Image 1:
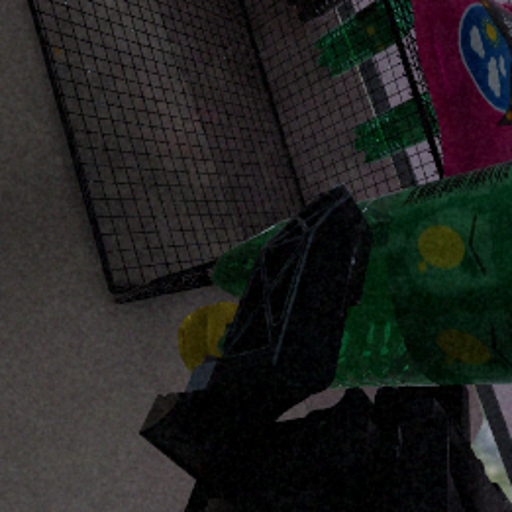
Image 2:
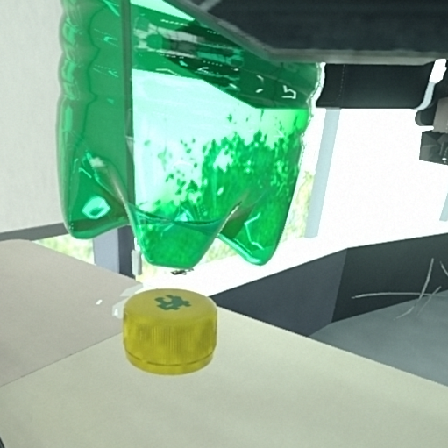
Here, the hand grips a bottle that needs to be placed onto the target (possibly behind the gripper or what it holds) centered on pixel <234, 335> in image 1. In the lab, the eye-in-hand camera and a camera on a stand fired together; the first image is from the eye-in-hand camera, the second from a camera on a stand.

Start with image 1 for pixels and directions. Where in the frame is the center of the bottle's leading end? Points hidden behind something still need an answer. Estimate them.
[257, 310]

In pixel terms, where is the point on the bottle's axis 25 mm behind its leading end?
[312, 301]

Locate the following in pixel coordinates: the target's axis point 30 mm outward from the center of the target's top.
[293, 319]

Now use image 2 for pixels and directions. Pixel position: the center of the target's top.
[171, 302]

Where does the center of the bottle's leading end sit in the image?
[171, 244]

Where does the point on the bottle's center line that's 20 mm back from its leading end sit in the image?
[181, 163]

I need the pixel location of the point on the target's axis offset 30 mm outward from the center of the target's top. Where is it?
[173, 202]

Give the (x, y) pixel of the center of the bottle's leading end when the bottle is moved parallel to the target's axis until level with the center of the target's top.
[170, 316]

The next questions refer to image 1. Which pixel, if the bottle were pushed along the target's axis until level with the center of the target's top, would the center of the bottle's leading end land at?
[217, 322]

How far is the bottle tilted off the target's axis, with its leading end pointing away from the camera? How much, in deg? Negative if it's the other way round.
1.7

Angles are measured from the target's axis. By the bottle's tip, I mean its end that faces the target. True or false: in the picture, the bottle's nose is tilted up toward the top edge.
True

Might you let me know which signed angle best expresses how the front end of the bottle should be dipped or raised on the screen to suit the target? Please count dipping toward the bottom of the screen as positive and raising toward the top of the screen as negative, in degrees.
+6.8°

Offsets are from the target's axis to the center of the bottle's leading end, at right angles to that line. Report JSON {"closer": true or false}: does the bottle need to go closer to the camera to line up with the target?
{"closer": false}

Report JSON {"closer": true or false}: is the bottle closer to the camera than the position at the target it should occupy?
{"closer": true}

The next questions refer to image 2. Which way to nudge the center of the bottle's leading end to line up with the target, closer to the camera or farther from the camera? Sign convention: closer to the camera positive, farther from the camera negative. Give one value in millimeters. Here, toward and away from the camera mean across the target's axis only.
-10

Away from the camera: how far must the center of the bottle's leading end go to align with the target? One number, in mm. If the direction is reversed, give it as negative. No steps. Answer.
10
